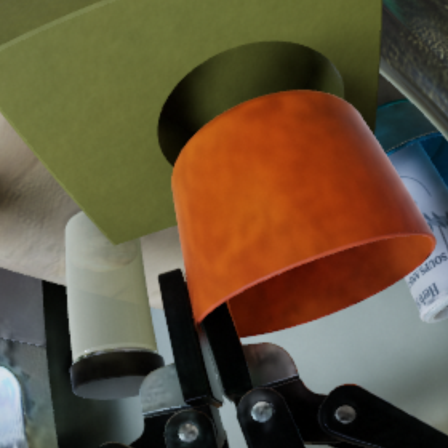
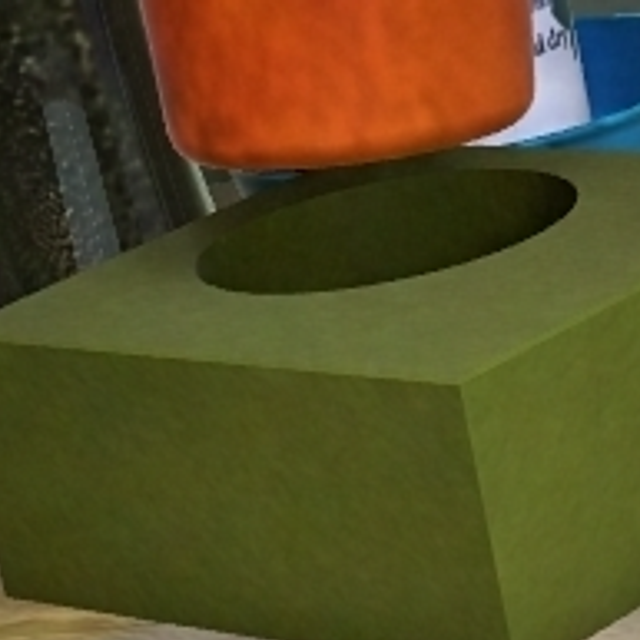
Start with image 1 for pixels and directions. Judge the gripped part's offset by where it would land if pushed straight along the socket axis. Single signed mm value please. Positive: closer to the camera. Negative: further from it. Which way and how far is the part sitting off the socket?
4
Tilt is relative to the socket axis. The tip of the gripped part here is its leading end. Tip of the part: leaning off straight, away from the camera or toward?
Toward
